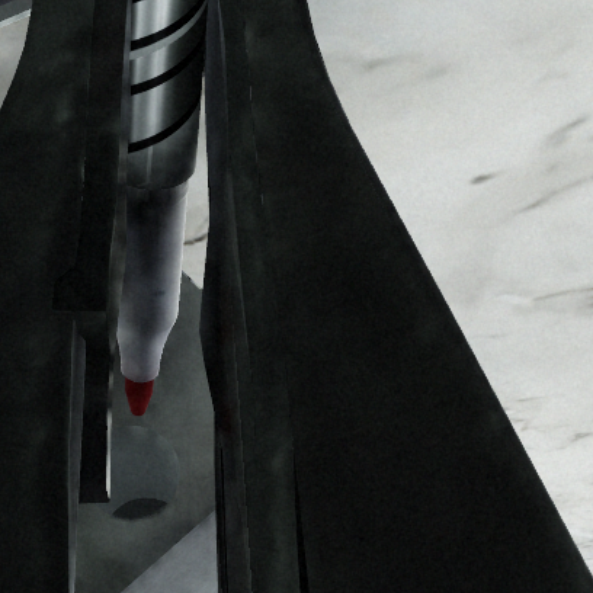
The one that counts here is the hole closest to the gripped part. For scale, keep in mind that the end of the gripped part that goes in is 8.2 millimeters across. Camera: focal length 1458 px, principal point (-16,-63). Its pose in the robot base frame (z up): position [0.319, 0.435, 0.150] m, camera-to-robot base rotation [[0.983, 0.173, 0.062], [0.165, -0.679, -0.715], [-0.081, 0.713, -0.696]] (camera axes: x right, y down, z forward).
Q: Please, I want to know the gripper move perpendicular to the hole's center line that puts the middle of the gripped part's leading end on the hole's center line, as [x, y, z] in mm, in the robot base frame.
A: [-2.2, -0.8, 0.2]
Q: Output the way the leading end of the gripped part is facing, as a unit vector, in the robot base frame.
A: [0.20, -0.93, 0.32]
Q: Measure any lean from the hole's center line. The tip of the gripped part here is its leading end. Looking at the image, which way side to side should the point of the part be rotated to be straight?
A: Right
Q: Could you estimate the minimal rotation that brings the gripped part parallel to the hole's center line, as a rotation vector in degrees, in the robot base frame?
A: [18, 6, 7]
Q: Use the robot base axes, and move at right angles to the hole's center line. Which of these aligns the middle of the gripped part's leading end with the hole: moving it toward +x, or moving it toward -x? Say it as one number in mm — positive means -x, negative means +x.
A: 2.2
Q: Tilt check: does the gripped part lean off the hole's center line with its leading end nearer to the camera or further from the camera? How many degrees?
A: 16.9 degrees nearer
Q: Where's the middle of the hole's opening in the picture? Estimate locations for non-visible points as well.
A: (131,471)
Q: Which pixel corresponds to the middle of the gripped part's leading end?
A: (137,413)
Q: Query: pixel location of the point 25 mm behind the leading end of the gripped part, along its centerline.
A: (145,247)
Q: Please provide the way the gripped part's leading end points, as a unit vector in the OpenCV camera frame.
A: [0.01, 0.89, 0.45]
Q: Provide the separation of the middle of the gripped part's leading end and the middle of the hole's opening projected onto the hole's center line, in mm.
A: 15.4
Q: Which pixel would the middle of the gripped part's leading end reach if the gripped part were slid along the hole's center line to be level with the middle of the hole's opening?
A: (149,470)
